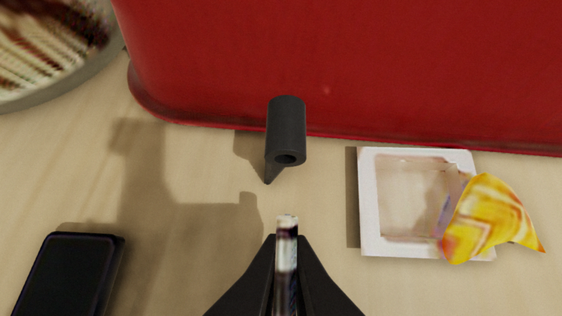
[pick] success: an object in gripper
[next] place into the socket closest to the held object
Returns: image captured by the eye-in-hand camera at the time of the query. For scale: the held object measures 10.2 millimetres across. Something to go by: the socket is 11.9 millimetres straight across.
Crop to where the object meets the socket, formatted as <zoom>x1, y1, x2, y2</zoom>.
<zoom>170, 86, 400, 316</zoom>
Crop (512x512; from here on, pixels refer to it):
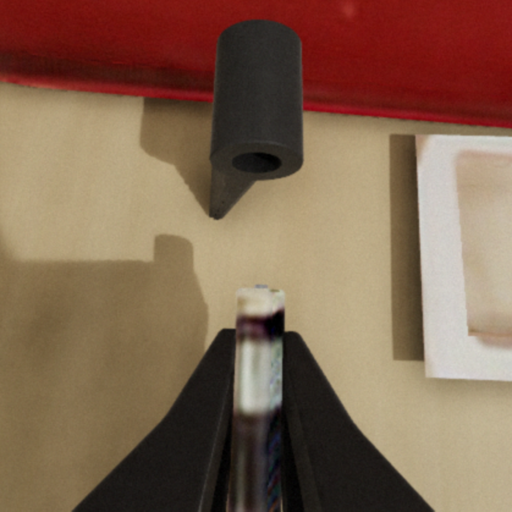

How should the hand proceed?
Swing the object's rear end 8° towards the camera, pivoting on its leading end. Shift the object 1.5 mm left. Then slide it straight in.

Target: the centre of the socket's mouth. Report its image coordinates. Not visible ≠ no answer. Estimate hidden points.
(256, 163)

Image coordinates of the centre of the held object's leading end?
(261, 284)

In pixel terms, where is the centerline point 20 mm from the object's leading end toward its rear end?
(258, 386)

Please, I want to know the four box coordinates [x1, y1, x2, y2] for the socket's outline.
[231, 152, 281, 173]

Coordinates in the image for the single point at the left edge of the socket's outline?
(230, 162)

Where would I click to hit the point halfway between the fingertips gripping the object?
(258, 353)

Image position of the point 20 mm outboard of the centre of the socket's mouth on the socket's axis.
(254, 246)

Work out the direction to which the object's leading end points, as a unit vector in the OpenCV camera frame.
[0.04, -0.96, 0.29]

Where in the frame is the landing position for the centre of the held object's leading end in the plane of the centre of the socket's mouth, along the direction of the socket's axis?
(263, 162)

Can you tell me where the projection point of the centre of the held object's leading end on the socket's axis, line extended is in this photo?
(253, 284)

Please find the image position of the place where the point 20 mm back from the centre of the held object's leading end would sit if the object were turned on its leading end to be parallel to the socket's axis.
(259, 387)
